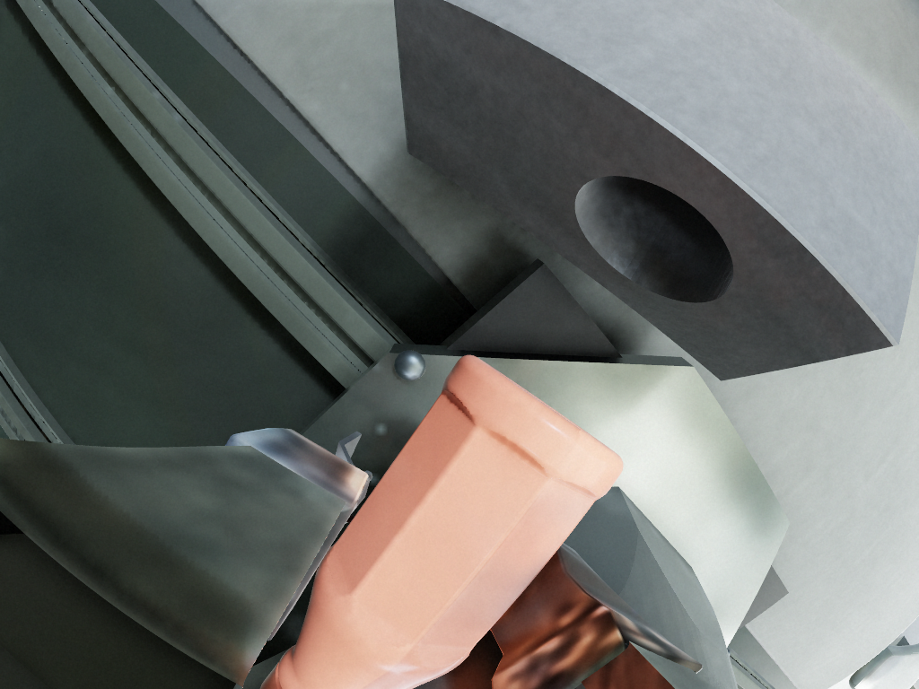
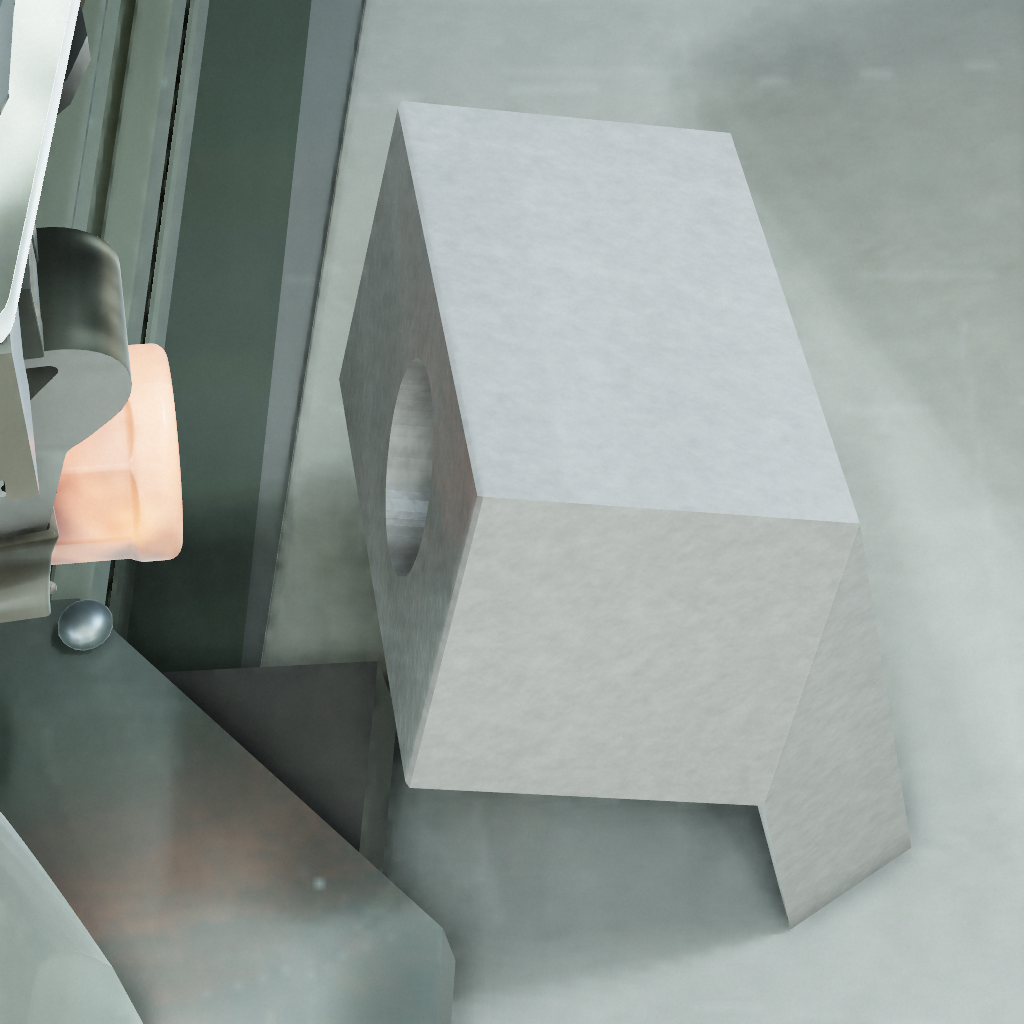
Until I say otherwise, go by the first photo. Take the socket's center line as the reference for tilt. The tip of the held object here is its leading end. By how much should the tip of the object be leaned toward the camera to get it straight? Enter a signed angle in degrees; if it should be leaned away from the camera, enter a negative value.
-10°

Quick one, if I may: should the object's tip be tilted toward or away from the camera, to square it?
Away

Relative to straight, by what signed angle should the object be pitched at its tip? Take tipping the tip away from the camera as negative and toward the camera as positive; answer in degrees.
-10°
